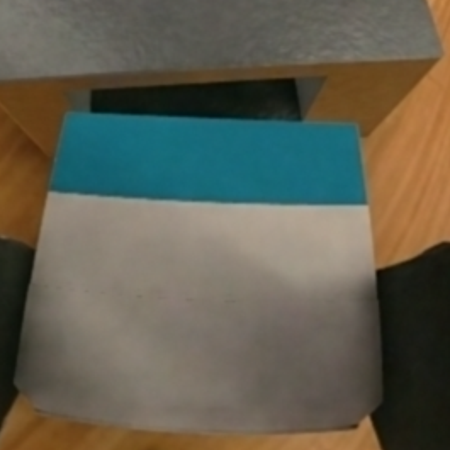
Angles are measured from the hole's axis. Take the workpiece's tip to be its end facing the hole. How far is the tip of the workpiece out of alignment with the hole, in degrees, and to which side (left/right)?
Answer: 6 degrees, right
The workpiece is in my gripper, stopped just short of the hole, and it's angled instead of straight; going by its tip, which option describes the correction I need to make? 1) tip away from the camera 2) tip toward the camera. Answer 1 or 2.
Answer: 2
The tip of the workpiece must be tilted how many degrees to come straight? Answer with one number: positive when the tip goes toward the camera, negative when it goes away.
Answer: +12°
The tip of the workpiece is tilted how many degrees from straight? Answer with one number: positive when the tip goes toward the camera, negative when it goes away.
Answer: -12°
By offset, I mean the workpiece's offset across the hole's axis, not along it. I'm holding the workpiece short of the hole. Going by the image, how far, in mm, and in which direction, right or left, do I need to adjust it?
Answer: 2.7 mm, left
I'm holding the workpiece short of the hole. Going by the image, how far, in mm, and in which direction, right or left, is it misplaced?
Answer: 2.7 mm, right
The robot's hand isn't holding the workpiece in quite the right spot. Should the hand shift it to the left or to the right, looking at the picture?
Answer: It should shift it to the left.
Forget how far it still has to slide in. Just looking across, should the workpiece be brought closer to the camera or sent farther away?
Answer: farther away
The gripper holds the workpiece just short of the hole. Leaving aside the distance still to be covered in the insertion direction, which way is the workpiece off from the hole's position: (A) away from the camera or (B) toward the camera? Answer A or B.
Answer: B
